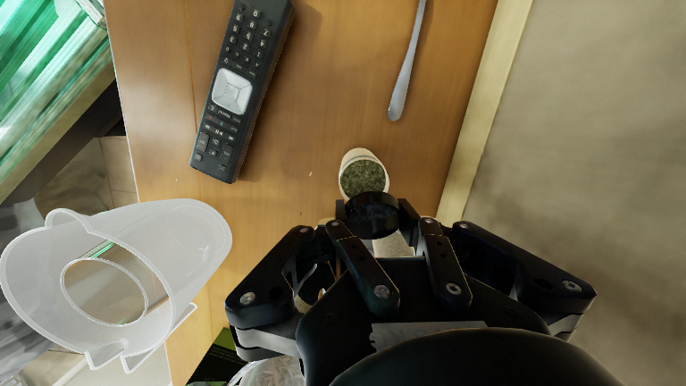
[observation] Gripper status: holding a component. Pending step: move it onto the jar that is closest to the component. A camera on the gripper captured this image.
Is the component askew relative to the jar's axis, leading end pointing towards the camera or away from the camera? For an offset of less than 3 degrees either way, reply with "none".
towards

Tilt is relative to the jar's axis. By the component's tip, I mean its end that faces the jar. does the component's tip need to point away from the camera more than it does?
yes

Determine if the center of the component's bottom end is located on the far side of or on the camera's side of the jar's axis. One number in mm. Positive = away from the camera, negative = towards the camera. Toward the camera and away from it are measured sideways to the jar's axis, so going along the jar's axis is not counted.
22

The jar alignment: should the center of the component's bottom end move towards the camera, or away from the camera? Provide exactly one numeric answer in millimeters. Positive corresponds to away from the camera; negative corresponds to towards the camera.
-22
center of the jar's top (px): [363, 182]
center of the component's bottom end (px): [370, 211]
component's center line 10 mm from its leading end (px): [372, 221]
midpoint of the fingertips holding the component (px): [369, 209]
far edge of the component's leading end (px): [376, 227]
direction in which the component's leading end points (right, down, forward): [-0.02, -0.70, 0.72]

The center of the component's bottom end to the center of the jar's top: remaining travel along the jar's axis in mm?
Can't tell exactly when looking along the axis: probably 6 to 24 mm. A look from the side would help.
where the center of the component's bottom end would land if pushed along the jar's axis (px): [369, 205]
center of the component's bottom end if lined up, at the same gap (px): [364, 185]
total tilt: 27 degrees
